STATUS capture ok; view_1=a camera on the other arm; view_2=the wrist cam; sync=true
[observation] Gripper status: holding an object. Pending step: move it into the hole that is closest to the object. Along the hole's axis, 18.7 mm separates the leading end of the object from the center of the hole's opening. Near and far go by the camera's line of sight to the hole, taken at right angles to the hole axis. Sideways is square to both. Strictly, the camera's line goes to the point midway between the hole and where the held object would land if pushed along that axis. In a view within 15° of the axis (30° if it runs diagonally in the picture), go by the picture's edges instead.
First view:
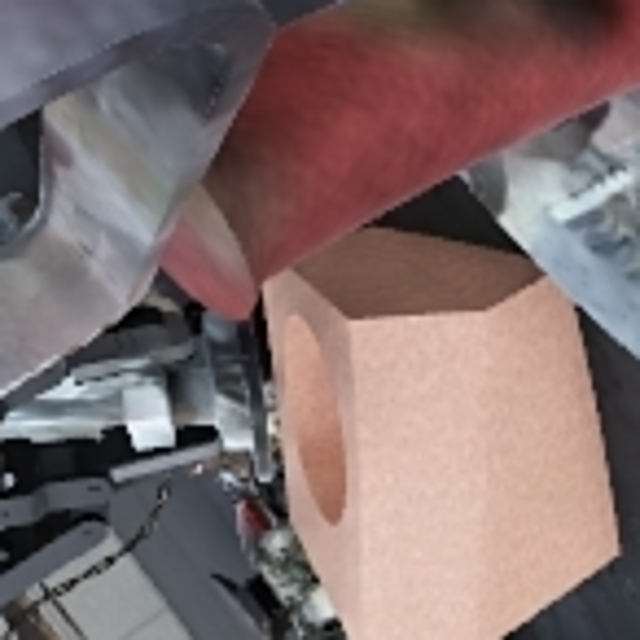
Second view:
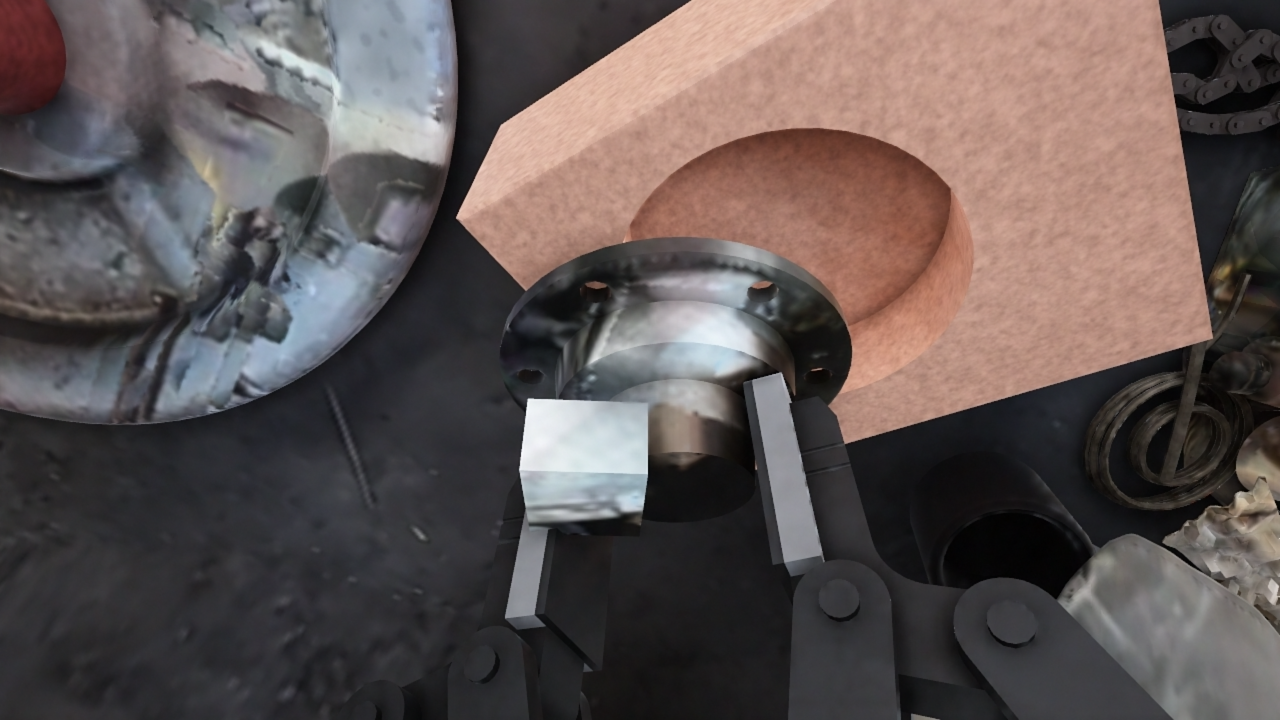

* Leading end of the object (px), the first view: (257, 375)
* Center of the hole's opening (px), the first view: (313, 420)
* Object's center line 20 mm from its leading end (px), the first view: (195, 381)
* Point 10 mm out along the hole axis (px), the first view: (284, 423)
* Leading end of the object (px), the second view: (673, 359)
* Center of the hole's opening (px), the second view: (788, 287)
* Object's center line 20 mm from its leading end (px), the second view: (676, 444)
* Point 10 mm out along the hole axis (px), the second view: (790, 319)
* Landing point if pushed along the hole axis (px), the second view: (679, 300)
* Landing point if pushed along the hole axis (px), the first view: (314, 368)
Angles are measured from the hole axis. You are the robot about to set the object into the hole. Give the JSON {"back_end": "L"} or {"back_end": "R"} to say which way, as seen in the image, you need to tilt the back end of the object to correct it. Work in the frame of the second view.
{"back_end": "L"}
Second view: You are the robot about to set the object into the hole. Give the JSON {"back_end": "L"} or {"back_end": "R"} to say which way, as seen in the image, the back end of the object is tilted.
{"back_end": "R"}
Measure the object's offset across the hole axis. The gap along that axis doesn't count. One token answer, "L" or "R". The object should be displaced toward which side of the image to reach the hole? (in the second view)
R
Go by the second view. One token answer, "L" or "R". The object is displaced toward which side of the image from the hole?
L
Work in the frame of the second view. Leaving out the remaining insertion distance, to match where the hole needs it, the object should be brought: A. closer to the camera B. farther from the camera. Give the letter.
A
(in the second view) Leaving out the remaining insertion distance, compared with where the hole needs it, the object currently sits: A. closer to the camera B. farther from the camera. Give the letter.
B
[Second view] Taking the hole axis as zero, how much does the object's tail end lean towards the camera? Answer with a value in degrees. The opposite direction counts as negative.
-8
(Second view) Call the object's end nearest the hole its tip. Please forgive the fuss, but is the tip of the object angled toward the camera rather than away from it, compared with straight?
Yes
